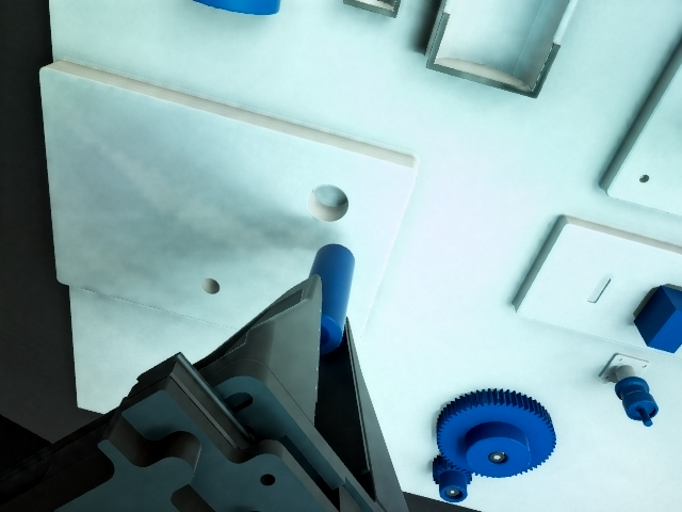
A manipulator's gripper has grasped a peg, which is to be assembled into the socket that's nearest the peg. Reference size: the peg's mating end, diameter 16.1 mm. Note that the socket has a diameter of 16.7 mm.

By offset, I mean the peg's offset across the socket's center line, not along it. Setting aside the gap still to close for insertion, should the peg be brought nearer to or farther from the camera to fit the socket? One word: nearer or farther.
nearer

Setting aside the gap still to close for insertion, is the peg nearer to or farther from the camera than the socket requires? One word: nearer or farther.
farther

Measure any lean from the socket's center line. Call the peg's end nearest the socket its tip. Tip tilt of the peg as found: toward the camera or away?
As found, the tip is tilted 5.7° away from the camera.

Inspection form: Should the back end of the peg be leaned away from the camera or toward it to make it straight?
The back end should be leaned 5.7° away from the camera.

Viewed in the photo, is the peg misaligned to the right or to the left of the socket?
Right

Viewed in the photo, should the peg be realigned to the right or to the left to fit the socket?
Left
